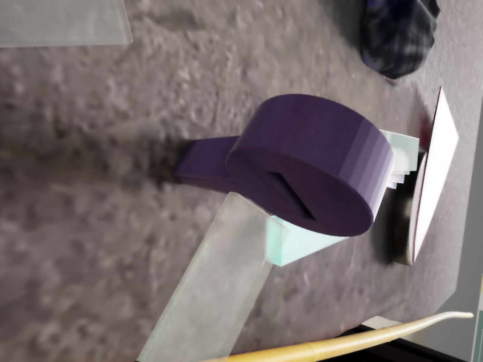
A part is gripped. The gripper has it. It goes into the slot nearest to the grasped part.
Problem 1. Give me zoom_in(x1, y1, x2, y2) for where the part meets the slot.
zoom_in(120, 72, 410, 362)
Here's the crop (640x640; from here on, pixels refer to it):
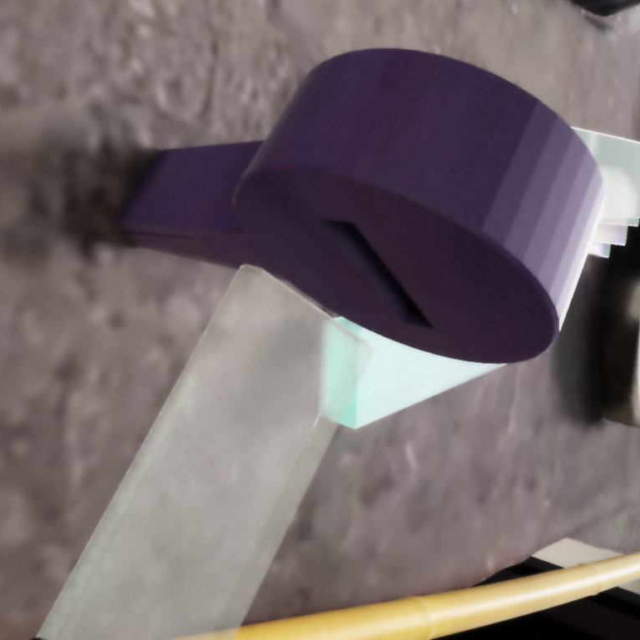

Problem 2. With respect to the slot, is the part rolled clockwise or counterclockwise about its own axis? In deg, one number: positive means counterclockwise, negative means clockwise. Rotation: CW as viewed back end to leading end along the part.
9

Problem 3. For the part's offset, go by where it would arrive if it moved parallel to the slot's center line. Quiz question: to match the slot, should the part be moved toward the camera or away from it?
Toward it
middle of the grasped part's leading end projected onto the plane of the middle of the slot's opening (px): (334, 266)

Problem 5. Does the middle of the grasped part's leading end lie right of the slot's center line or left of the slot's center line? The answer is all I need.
left

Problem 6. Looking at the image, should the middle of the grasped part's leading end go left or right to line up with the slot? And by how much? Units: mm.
right, 7 mm

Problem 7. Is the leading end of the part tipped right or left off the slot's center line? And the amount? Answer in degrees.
0°
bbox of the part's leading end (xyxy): [241, 261, 377, 348]
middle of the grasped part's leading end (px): (312, 307)
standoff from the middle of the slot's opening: 8 mm
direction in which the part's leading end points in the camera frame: [0.47, -0.86, 0.21]

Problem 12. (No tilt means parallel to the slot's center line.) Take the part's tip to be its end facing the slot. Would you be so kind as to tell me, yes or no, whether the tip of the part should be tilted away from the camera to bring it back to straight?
Yes

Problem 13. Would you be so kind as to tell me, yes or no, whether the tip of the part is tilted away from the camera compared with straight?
No
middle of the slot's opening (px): (380, 277)
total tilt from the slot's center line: 9°
